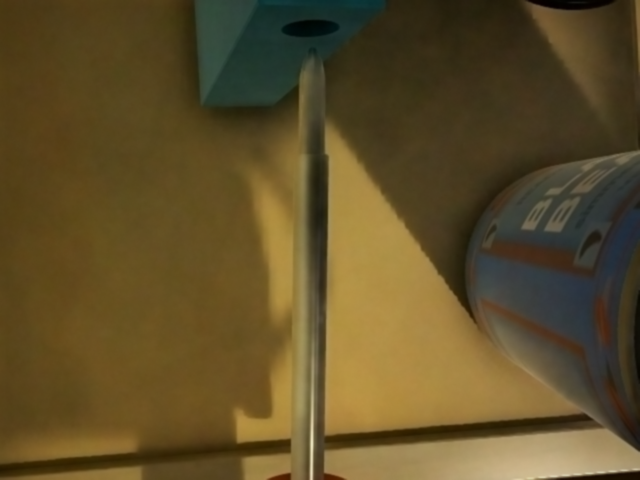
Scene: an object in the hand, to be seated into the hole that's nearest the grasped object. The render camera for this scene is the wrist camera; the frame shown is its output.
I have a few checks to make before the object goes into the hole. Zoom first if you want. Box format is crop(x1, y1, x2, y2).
crop(170, 0, 420, 250)
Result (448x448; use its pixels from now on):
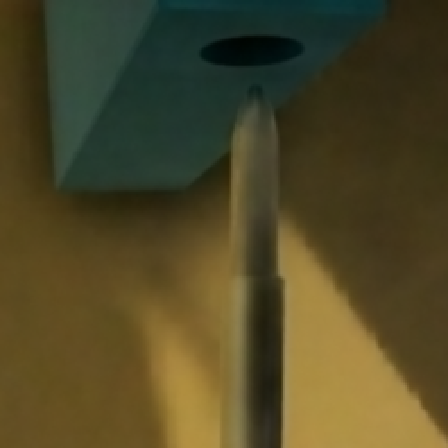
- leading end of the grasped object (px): x=255, y=85
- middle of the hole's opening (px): x=251, y=51
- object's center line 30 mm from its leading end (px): x=252, y=344
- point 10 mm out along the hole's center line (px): x=256, y=141
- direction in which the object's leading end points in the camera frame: [0.01, -0.99, -0.11]
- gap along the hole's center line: 3 mm
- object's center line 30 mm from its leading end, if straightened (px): x=269, y=344
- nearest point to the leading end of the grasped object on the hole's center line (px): x=253, y=75
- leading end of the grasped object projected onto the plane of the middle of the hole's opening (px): x=254, y=62
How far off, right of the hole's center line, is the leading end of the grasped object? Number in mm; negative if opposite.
0
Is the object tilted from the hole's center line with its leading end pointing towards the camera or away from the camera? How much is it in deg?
towards, 4 deg
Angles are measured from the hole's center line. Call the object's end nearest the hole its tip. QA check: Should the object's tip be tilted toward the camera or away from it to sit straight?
The tip should be tilted 4° away from the camera.
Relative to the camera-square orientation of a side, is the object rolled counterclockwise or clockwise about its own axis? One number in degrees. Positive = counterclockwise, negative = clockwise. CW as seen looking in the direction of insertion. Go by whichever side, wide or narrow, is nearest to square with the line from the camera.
-16
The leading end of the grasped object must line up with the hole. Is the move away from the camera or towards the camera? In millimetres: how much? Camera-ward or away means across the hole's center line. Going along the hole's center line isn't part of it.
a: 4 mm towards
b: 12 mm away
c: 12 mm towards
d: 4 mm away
a
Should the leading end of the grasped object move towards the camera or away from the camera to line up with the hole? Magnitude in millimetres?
towards, 4 mm
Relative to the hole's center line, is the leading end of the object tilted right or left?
right
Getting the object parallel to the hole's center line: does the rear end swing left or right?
right
